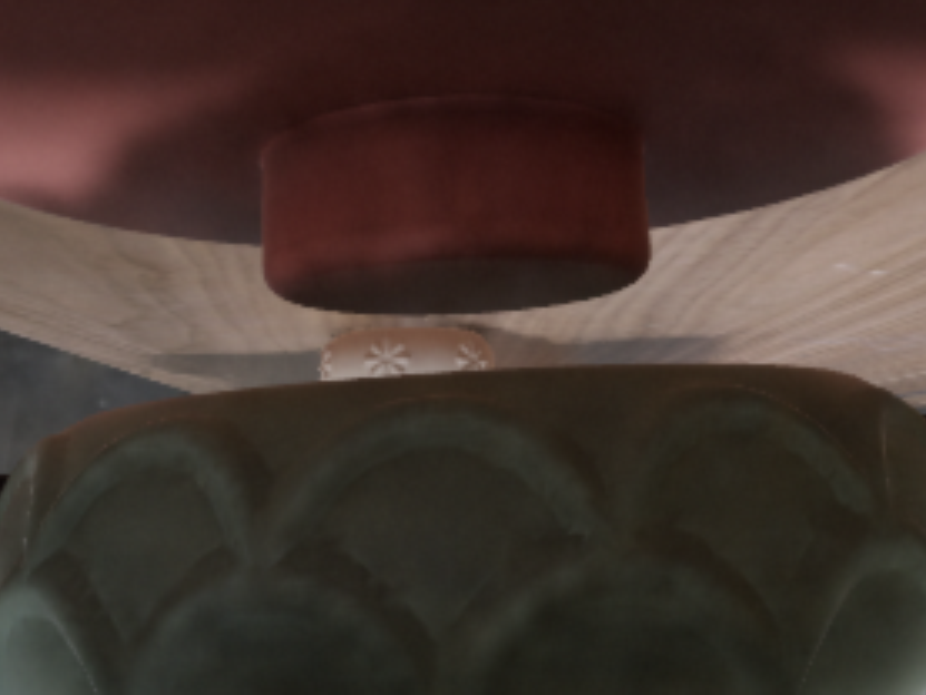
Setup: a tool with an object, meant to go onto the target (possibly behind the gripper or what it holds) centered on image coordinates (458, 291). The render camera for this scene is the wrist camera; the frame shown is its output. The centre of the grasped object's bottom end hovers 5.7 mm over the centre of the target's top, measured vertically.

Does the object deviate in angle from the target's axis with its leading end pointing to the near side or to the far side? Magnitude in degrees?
0 deg
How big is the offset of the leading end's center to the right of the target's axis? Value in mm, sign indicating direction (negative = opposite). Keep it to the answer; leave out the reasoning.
0.4
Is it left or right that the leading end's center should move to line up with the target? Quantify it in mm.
0.4 mm left
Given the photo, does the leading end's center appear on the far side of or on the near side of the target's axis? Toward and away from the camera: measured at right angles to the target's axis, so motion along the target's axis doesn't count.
far side
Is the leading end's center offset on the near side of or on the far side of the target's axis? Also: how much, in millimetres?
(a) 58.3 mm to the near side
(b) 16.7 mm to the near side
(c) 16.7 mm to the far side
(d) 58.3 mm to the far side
c
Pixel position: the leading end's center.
(468, 403)
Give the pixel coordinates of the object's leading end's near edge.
(468, 361)
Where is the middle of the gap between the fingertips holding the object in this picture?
(473, 522)
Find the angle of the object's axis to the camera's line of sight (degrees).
87
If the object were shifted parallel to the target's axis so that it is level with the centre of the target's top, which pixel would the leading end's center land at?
(465, 324)
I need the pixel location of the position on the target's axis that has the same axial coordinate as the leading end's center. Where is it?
(462, 387)
